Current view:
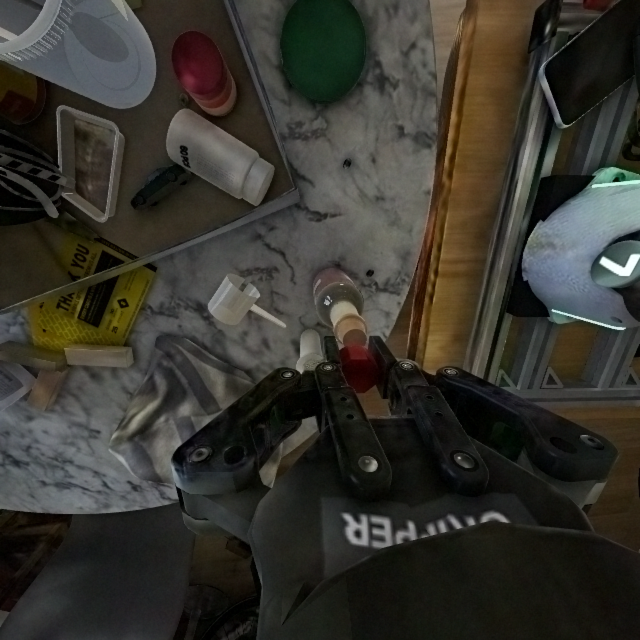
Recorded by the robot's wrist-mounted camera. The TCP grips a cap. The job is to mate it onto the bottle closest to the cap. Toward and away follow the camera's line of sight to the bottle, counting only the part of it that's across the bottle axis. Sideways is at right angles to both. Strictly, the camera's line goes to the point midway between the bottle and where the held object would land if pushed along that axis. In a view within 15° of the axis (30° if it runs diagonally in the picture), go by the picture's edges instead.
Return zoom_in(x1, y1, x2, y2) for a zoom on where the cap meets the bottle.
zoom_in(310, 290, 410, 390)
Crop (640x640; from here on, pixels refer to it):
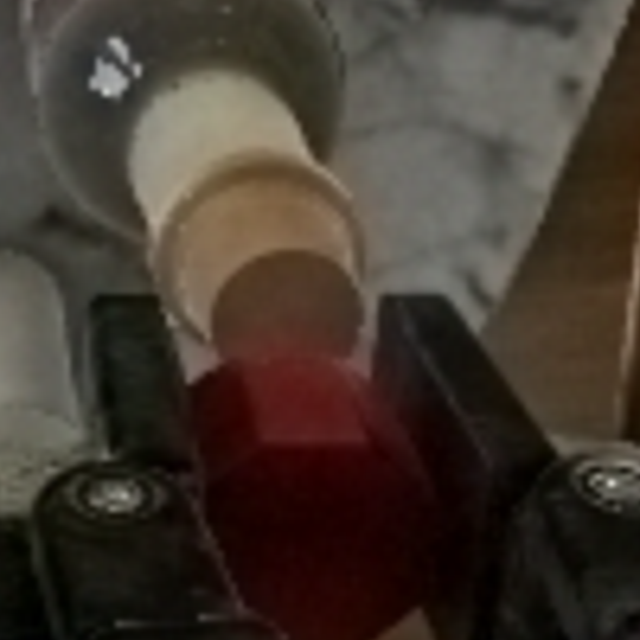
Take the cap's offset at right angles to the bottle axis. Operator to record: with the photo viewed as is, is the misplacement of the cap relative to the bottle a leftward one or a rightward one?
Leftward
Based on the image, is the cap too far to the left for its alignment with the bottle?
Yes
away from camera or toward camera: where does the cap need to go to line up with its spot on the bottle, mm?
away from camera, 4.1 mm
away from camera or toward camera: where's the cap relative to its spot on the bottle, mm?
toward camera, 4.1 mm
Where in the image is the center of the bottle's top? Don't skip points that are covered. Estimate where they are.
[286, 321]
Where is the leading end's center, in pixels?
[275, 460]
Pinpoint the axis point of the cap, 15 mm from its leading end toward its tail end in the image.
[305, 558]
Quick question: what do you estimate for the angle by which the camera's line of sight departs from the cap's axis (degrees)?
35°
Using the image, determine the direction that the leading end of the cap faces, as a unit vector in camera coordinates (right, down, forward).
[-0.06, -0.42, 0.91]
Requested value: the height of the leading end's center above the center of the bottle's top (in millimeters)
34.4 mm
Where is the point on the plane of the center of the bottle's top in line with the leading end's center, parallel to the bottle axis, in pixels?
[222, 311]
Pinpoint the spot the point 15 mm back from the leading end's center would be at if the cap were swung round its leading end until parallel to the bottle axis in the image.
[305, 545]
